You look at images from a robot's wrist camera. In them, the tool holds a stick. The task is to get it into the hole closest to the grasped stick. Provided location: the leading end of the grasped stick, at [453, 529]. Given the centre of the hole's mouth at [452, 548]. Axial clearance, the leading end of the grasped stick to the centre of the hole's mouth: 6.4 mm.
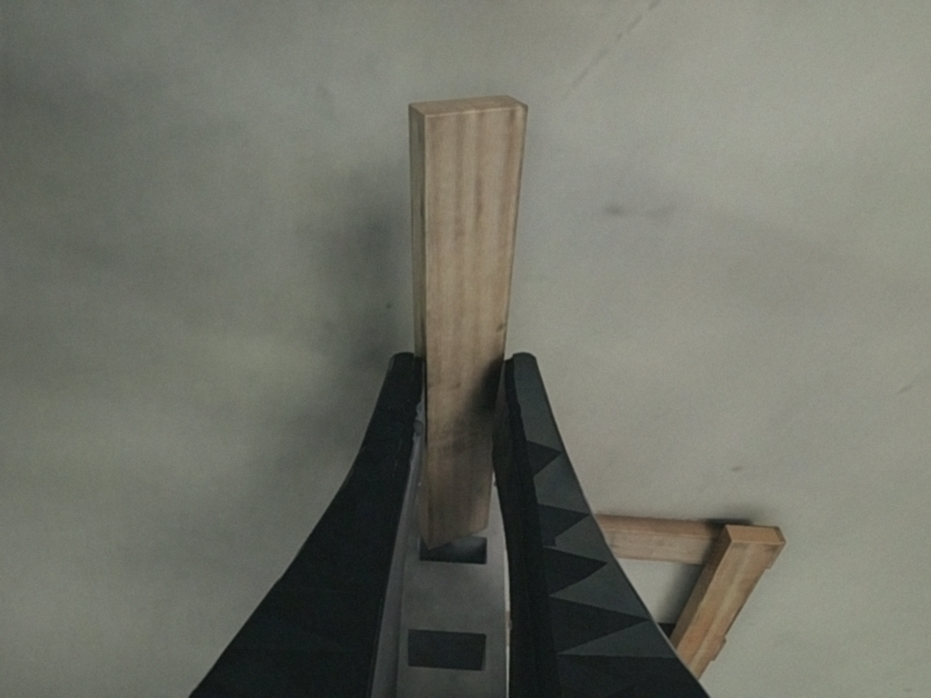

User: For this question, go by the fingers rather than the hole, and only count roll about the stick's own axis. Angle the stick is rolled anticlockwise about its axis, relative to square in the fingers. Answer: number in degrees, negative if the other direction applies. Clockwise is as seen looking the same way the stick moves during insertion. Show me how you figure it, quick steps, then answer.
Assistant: Across its leading end, its midline runs from [423, 540] to [482, 518]
Square in the fingers, that would run from [421, 528] to [486, 530]
So it's rolled about 25° anticlockwise
Final answer: +25

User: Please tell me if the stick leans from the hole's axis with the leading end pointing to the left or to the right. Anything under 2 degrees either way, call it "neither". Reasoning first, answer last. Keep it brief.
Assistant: Leading end at [453, 529]
50 mm back along its center line: [458, 390]
If it were straight, that would be at [461, 386]
The difference has a component of 2.2 px to the left
At about 4.56 px/mm, that's 2.2 / 4.56 = 0.5 mm
Its rear end leans asin(0.5 / 50) = 1° that way, so its leading end points to the right
Final answer: neither

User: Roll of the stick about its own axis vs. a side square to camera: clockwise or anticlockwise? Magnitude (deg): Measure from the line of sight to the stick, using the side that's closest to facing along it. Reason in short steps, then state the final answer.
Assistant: Across its leading end, its midline runs from [423, 540] to [482, 518]
Square to the camera, that would run from [421, 528] to [486, 530]
So it's rolled about 26° anticlockwise
Final answer: 26 degrees anticlockwise

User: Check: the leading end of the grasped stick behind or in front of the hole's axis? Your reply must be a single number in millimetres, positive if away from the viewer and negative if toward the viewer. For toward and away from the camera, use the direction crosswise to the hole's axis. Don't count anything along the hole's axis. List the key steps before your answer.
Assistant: Leading end at [453, 529], hole at [452, 548]
Gap along the axis ≈ 6.4 mm
Pushed straight in, it lands at [452, 543]
Its miss has a component of 4.9 px away from the viewer
Scale that way ≈ 3.12 px/mm
Offset = 4.9 / 3.12 = 1.6 mm
Final answer: +1.6

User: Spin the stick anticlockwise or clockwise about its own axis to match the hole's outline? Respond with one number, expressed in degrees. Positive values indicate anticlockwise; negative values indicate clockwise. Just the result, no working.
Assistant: -27

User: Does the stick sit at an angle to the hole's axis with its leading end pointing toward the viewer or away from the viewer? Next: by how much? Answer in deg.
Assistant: 1 degree away

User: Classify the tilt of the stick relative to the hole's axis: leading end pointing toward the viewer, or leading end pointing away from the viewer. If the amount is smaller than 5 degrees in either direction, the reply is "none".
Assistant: none
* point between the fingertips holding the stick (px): [462, 382]
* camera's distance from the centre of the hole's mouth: 16.6 cm
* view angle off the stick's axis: 35 degrees
